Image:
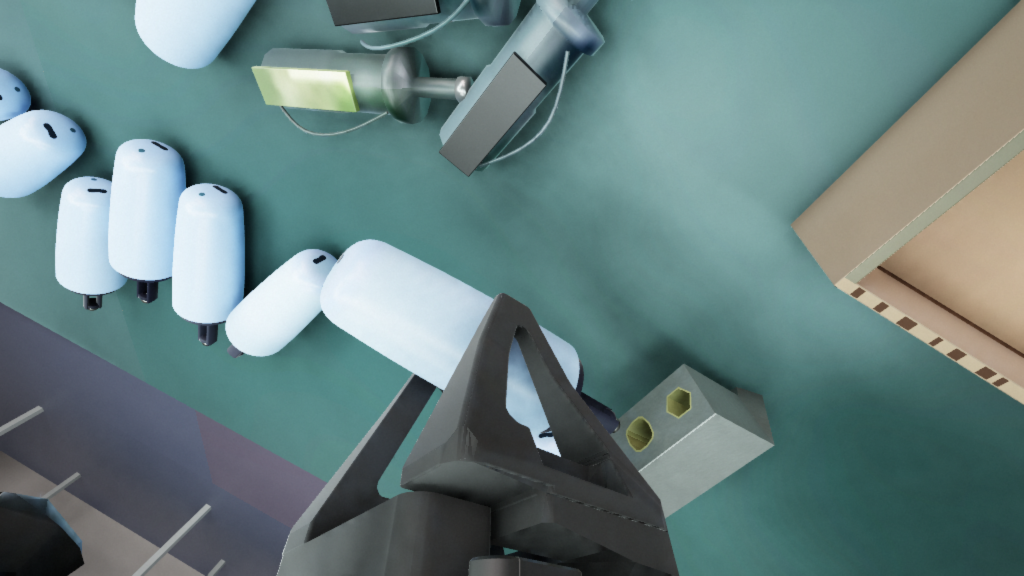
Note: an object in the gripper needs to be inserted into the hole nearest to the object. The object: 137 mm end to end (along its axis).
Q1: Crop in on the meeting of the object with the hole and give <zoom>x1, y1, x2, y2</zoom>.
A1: <zoom>590, 390, 690, 490</zoom>
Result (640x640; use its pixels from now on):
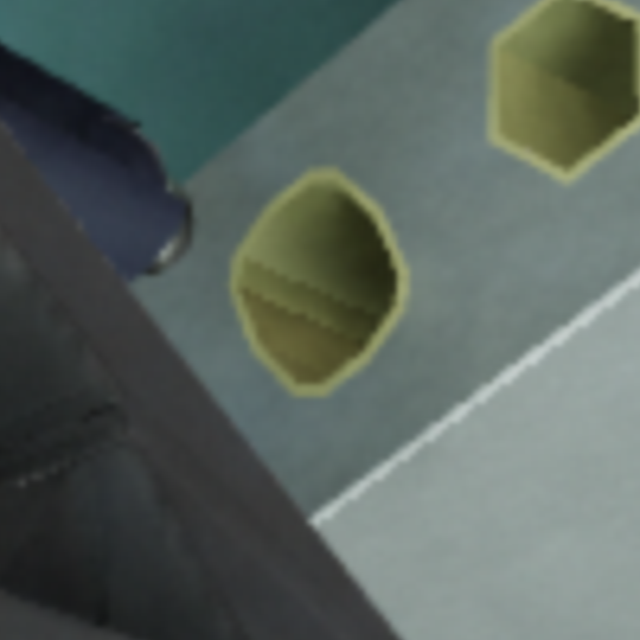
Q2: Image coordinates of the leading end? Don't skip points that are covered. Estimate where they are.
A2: [175, 239]
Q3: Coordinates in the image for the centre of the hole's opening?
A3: [316, 280]
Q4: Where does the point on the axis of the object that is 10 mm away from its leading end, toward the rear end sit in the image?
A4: [78, 184]
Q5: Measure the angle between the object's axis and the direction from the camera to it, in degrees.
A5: 46°
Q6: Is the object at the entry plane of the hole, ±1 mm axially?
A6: No
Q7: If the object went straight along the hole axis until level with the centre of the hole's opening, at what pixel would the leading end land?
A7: [288, 290]
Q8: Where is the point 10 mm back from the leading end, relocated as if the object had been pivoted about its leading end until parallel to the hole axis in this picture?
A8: [74, 194]
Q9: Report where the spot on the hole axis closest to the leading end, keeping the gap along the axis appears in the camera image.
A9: [202, 229]
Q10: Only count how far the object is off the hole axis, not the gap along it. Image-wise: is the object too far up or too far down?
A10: Too far down
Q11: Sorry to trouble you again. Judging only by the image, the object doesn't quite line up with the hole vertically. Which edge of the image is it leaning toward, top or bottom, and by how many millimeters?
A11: Bottom, 1 mm
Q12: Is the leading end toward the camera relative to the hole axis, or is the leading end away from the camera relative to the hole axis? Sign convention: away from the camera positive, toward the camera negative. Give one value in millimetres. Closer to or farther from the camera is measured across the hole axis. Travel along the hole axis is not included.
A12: 2
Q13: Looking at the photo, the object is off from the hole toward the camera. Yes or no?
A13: No
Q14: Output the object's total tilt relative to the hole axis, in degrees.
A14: 4°
